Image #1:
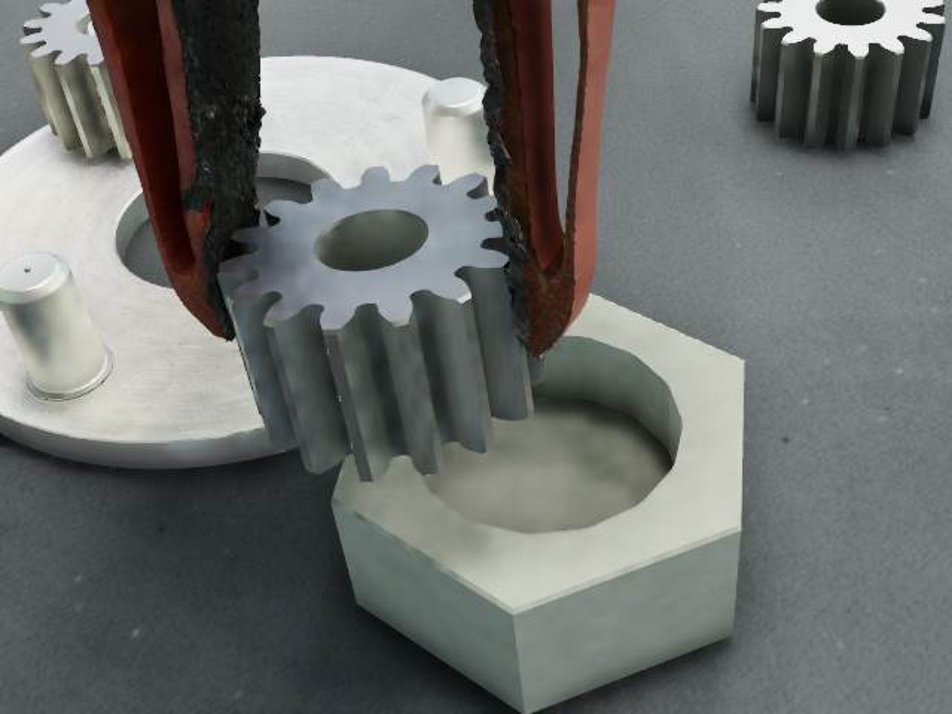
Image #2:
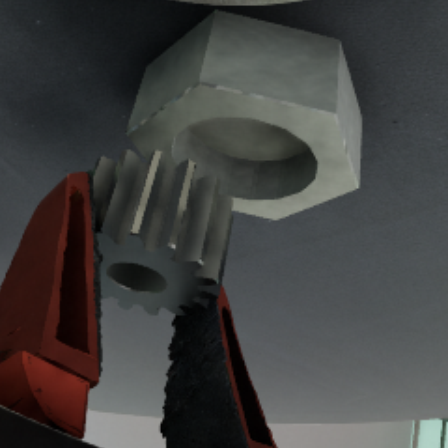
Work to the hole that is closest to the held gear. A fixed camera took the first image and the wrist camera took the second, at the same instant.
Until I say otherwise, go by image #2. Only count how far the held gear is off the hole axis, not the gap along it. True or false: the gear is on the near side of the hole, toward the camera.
True

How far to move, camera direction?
1 mm away from the camera.

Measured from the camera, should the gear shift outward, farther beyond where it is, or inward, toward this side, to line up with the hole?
Outward

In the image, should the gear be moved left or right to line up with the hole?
Right

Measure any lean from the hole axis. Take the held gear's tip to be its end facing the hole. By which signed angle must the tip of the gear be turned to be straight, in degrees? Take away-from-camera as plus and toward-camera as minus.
-7°

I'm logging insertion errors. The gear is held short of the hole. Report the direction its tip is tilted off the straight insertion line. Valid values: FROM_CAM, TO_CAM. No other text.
FROM_CAM
